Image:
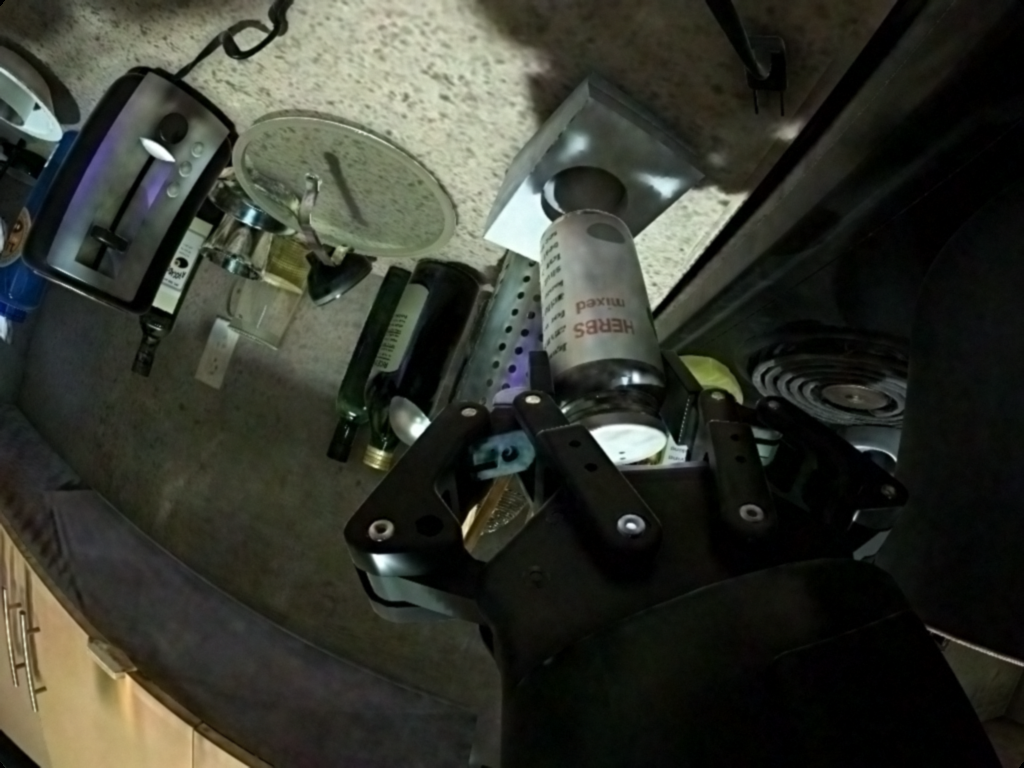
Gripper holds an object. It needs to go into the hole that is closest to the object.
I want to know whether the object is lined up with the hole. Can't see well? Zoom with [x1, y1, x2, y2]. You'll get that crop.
[360, 110, 820, 570]
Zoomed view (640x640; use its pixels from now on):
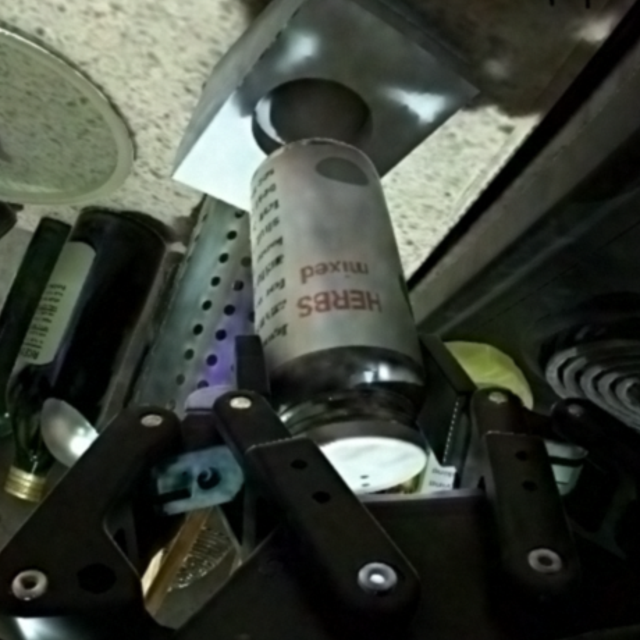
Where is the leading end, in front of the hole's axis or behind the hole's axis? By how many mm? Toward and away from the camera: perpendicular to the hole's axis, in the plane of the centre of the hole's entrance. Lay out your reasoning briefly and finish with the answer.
Leading end at x=313, y=184, hole at x=312, y=127
Gap along the axis ≈ 32.7 mm
Pushed straight in, it lands at x=312, y=127
Its miss has a component of 0.1 px toward the viewer
Scale that way ≈ 1.98 px/mm
Offset = 0.1 / 1.98 = 0.1 mm
Final answer: in front, 0.1 mm
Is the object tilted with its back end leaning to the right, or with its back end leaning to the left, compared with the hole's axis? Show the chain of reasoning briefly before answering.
Leading end at x=313, y=184
50 mm back along its center line: x=330, y=296
If it were straight, that would be at x=315, y=300
The difference has a component of 15.1 px to the right
At about 3.32 px/mm, that's 15.1 / 3.32 = 4.5 mm
Its back end leans asin(4.5 / 50) = 5° that way, so its leading end points to the left
Final answer: right
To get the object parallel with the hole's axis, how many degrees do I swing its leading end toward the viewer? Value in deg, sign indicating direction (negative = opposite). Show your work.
If it were straight, the object would be seen about 44° from end-on
It's seen about 42° from end-on
Its back end leans 44 - 42 = 2° toward the viewer, so its leading end points away from the viewer
Final answer: 2
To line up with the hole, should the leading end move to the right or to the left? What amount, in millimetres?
right, 0.1 mm
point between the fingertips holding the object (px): x=334, y=360
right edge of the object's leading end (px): x=375, y=181
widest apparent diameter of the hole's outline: 122 px
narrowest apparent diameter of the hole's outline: 93 px
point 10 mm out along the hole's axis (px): x=312, y=143
